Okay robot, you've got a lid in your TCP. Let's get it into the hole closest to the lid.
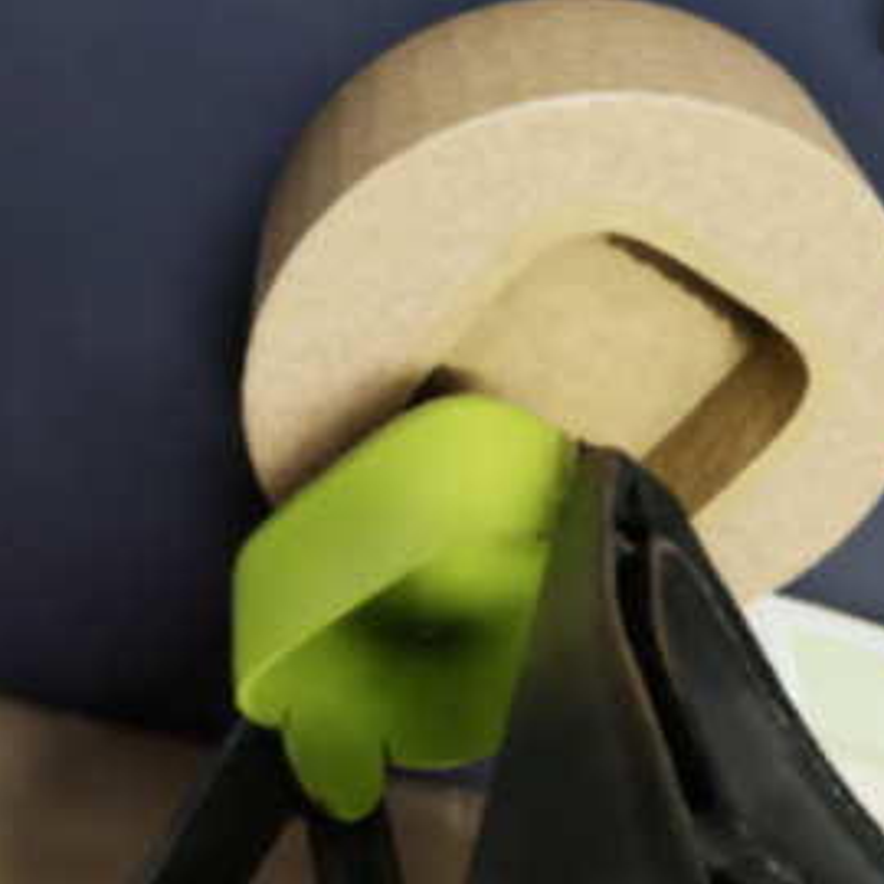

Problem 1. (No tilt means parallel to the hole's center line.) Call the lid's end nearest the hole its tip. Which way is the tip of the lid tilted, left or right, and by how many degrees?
Left, 5 degrees
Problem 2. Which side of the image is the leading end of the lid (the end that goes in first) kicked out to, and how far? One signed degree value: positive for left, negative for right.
5°
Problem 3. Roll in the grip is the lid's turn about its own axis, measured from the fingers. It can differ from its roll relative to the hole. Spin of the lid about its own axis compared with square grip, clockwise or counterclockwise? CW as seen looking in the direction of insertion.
Clockwise
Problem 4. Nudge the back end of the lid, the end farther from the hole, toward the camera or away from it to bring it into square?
Toward the camera
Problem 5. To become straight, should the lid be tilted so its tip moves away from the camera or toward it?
It should be tilted so its tip moves away from the camera.
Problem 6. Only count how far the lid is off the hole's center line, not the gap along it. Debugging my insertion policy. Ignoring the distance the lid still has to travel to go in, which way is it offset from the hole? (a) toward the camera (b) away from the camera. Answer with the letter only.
b
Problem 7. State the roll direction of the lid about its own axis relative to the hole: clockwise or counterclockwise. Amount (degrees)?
Clockwise, 11°
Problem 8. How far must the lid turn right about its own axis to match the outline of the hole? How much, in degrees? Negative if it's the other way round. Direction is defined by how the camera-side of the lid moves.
-11
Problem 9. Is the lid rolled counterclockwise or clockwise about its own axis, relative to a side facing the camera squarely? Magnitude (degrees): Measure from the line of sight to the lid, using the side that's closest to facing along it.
Counterclockwise, 36°
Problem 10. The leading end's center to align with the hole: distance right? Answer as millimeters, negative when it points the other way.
21
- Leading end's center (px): (437, 514)
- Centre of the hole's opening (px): (598, 419)
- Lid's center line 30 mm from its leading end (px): (483, 735)
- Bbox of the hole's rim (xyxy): [387, 231, 805, 571]
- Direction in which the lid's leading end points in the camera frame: [-0.15, -0.82, 0.55]
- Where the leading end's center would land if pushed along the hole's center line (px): (433, 454)
